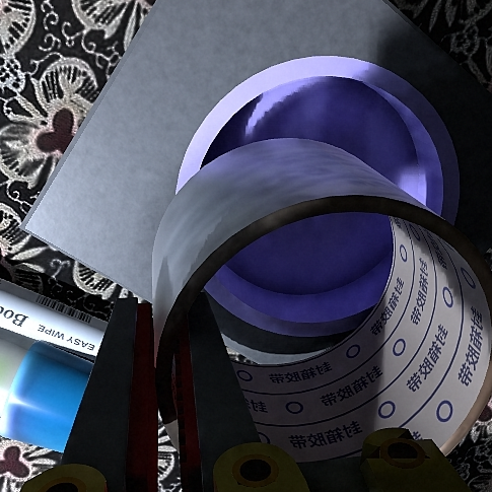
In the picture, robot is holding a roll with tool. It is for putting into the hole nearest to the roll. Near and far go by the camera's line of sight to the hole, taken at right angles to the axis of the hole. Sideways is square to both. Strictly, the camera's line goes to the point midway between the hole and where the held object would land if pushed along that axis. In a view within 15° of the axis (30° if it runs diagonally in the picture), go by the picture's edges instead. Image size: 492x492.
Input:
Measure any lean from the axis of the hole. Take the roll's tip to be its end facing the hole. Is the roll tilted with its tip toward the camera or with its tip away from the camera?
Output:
It's tilted 3° with its tip toward the camera.
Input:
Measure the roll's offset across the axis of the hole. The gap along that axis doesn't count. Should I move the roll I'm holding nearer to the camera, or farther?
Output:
I should move it nearer.
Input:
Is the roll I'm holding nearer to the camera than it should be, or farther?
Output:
It's farther than it should be.
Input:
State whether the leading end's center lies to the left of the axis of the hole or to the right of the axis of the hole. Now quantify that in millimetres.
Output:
Left, 18.6 mm
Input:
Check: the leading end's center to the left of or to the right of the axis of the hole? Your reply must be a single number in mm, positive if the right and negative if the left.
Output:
-18.6
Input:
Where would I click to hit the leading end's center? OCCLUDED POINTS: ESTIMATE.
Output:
(282, 265)
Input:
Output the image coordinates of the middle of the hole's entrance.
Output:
(321, 210)
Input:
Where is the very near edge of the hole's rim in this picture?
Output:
(265, 91)
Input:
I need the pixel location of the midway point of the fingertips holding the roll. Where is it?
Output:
(164, 346)
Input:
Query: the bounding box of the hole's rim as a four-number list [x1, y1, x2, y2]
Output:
[193, 76, 442, 322]
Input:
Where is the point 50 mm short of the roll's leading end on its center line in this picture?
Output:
(324, 347)
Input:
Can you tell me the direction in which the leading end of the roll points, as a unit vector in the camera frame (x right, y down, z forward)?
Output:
[-0.19, -0.41, 0.89]
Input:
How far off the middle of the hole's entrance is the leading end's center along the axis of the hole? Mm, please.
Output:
8.4 mm
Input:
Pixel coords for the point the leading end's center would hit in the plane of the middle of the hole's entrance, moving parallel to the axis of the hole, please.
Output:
(278, 255)
